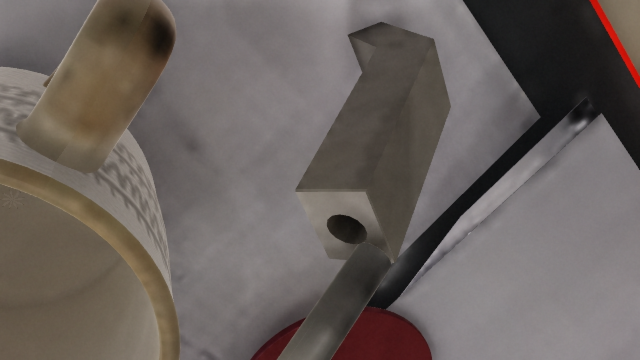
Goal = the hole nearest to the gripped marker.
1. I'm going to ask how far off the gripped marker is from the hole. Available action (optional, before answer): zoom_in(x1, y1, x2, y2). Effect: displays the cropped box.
zoom_in(260, 150, 470, 360)
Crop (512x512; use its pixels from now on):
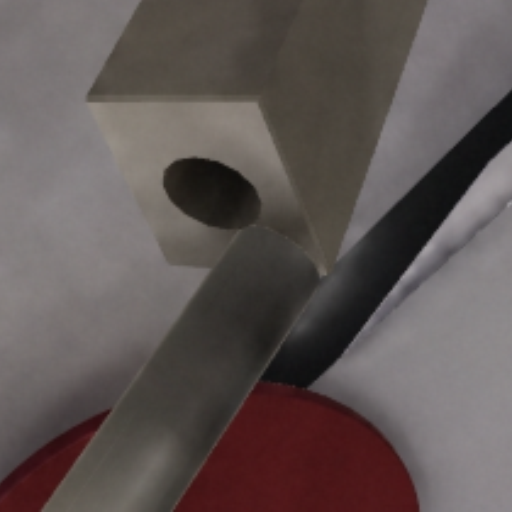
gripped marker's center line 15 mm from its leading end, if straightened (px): (230, 385)
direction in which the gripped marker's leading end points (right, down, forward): [0.56, -0.71, 0.43]
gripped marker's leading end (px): (282, 253)
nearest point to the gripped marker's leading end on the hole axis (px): (202, 214)
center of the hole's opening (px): (211, 194)
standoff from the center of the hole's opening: 2.5 mm

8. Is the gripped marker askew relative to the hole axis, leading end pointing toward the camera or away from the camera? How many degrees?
13° toward

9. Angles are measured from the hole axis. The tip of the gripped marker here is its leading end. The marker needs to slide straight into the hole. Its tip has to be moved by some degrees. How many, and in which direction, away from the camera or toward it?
13 degrees, away from the camera.
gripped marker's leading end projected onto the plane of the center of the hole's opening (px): (290, 232)
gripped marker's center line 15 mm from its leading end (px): (194, 382)

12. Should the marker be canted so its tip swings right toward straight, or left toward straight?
Left

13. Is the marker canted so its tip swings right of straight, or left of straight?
Right
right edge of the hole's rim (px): (260, 215)
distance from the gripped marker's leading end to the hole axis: 8.3 mm
